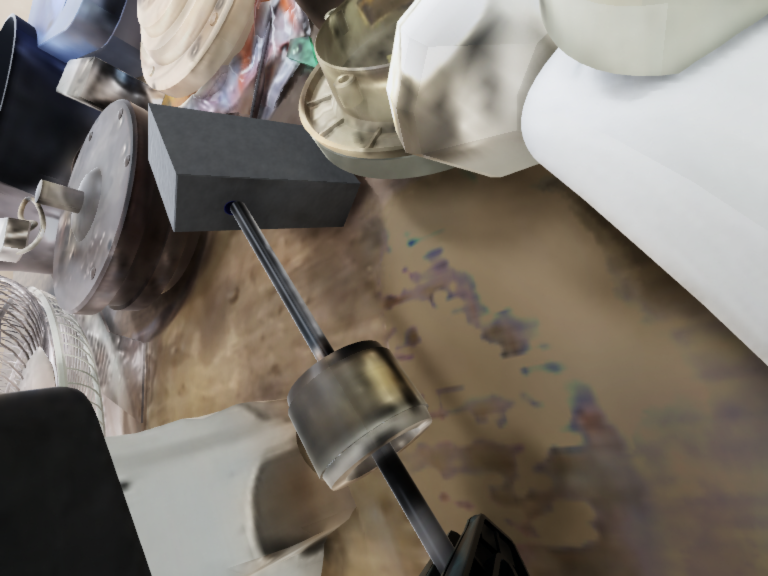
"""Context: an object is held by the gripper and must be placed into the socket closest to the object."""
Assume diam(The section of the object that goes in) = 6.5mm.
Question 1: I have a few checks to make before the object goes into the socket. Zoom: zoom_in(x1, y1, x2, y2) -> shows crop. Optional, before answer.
zoom_in(190, 150, 290, 250)
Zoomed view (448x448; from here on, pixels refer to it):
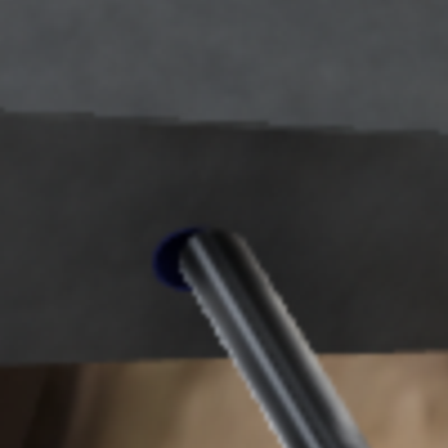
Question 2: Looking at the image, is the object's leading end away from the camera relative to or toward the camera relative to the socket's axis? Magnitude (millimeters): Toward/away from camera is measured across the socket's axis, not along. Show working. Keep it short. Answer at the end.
Leading end at [209, 250], socket at [193, 259]
Gap along the axis ≈ 7.9 mm
Pushed straight in, it lands at [185, 202]
Its miss has a component of 56.6 px toward the camera
Scale that way ≈ 8.02 px/mm
Offset = 56.6 / 8.02 = 7.1 mm
So: Toward, 7.1 mm
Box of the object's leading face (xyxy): [176, 222, 242, 277]
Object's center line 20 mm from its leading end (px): [287, 381]
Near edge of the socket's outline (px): [180, 232]
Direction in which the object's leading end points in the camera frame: [-0.54, -0.71, 0.46]
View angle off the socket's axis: 41°
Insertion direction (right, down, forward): [-0.49, -0.72, 0.49]
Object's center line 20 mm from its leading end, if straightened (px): [276, 384]
